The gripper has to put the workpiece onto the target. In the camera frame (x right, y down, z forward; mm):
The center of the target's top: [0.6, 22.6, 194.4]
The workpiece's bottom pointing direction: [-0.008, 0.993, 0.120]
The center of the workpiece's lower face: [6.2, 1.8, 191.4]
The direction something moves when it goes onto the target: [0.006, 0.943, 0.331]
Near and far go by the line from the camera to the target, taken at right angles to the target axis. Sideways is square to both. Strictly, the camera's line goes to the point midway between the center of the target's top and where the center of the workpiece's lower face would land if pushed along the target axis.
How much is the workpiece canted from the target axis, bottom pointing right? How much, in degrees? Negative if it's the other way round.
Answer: -1

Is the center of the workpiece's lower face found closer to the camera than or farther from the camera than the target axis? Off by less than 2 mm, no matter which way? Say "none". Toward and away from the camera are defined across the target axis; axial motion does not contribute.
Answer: farther

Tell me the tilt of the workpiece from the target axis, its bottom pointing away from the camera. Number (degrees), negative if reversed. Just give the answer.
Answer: -12

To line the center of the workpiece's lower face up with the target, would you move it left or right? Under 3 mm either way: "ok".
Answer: left
